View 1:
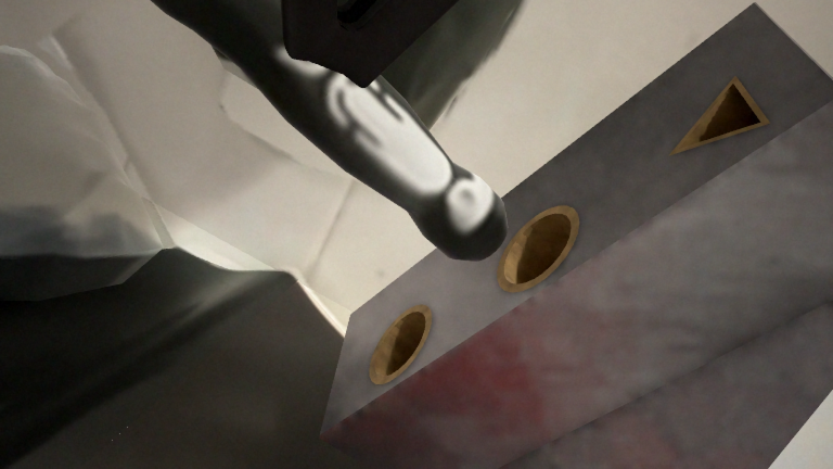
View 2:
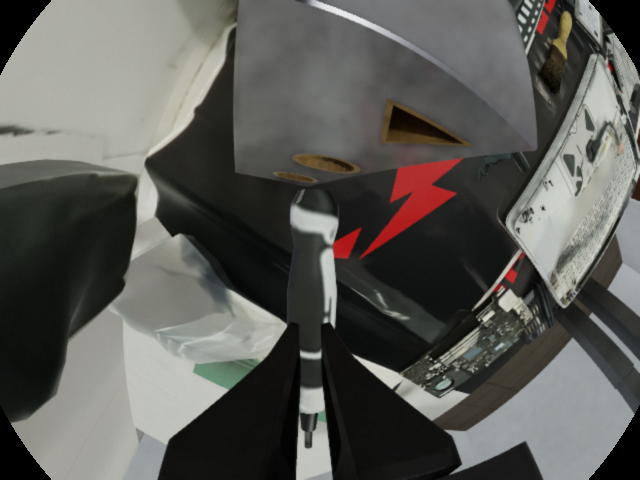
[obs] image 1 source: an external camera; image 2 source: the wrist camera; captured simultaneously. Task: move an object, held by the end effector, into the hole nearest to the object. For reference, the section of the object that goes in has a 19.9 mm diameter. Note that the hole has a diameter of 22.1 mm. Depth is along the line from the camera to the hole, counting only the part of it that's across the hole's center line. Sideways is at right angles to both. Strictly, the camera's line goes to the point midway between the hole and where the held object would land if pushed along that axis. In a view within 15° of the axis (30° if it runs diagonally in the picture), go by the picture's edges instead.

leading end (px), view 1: [485, 238]
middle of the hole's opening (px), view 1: [536, 248]
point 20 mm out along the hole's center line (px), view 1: [482, 200]
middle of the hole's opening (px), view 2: [326, 164]
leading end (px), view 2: [315, 192]
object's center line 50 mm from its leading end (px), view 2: [311, 310]
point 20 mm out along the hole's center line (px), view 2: [316, 214]
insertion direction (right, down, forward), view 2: [0.18, -0.98, -0.08]
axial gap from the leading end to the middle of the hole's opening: 10.9 mm
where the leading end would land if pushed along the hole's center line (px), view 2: [320, 166]
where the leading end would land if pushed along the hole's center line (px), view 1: [514, 263]
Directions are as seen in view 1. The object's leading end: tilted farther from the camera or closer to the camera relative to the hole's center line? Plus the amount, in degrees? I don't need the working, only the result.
farther, 9°
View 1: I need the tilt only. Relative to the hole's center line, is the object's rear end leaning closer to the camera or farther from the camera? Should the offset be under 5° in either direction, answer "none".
closer
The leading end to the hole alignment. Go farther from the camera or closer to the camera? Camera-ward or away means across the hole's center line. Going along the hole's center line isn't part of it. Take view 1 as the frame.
closer
